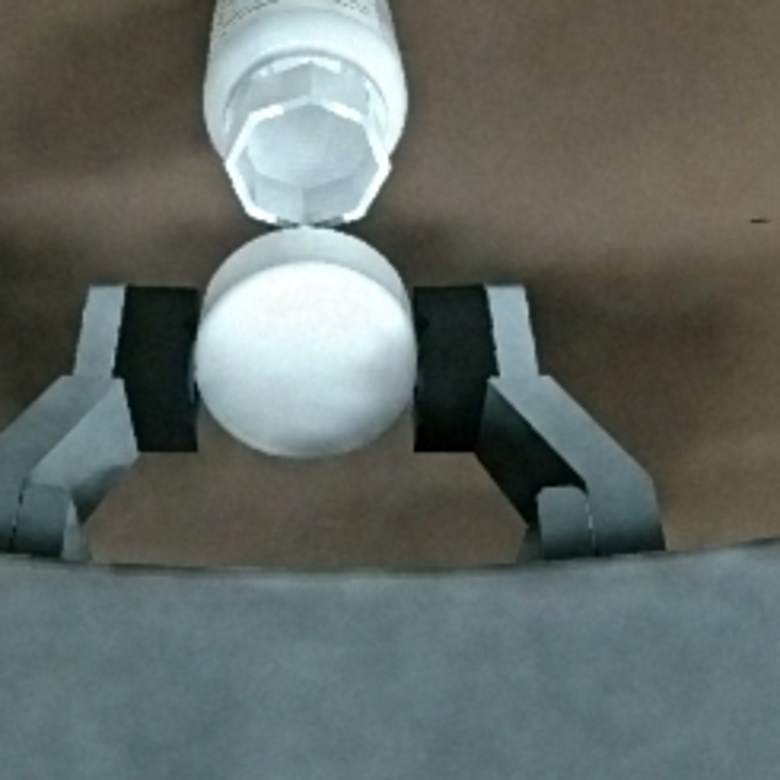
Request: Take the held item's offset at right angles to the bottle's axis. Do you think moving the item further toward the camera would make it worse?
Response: No
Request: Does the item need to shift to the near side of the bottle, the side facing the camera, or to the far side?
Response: near
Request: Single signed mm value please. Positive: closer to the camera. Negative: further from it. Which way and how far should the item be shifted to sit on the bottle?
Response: 15.7
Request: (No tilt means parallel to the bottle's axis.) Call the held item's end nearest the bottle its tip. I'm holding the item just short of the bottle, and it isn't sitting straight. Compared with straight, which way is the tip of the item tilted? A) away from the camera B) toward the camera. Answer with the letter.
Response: A
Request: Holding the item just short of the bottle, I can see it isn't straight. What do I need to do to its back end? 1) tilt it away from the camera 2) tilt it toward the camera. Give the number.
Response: 1
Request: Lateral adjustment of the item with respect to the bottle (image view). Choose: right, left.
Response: Right
